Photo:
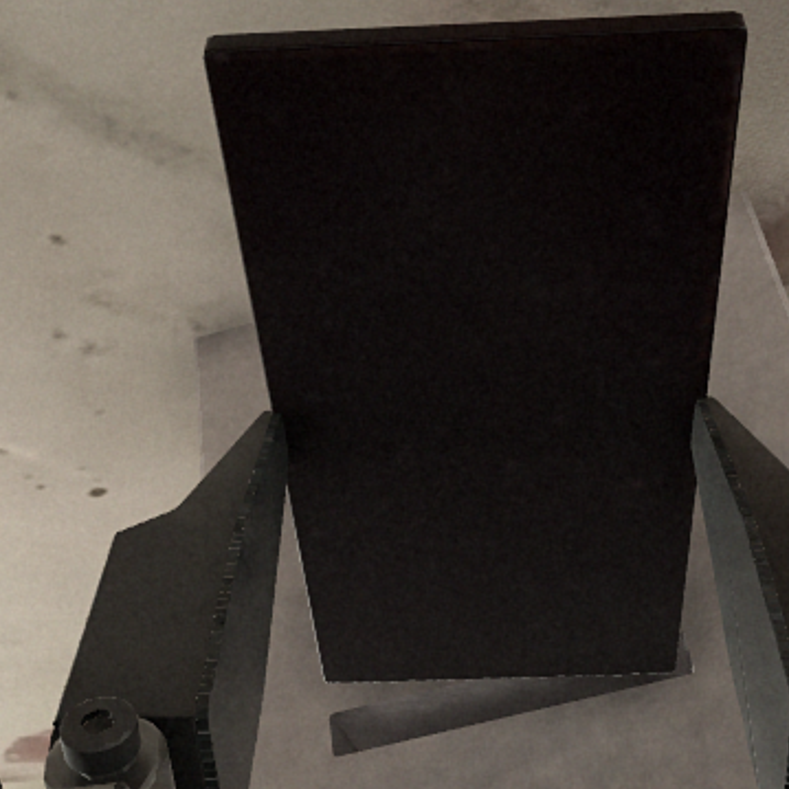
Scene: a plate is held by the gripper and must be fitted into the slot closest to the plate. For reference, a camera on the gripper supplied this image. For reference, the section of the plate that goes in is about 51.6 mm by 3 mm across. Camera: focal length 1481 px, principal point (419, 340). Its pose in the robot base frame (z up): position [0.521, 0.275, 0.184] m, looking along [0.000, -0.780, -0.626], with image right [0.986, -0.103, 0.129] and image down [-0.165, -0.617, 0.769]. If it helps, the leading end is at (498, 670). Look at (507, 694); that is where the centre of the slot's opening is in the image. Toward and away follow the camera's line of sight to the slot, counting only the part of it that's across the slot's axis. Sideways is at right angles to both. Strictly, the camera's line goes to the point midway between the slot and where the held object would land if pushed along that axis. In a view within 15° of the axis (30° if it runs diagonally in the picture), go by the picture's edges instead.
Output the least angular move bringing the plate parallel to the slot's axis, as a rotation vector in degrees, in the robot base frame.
[7, 1, 11]
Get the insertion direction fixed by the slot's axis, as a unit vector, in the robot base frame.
[0.14, -0.99, 0.00]
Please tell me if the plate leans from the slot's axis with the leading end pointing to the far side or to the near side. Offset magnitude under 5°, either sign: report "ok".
ok
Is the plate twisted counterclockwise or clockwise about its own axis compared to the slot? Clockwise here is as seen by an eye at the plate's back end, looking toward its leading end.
clockwise
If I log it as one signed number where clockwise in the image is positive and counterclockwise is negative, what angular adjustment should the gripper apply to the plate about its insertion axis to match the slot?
-7°
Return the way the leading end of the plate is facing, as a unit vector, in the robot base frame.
[-0.06, -0.99, 0.11]
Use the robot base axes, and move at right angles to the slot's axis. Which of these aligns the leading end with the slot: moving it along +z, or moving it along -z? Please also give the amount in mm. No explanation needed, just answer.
+z, 0.5 mm
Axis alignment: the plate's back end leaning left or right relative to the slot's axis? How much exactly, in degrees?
right, 13°
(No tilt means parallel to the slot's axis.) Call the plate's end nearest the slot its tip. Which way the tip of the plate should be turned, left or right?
It should be turned to the right.
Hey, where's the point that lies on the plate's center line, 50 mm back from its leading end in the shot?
(489, 446)
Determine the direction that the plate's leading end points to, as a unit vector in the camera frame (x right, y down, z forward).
[0.06, 0.71, 0.70]
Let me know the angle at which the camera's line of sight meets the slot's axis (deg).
26°
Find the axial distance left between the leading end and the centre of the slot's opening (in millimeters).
7.3 mm
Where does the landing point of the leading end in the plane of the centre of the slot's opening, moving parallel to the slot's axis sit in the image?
(508, 691)
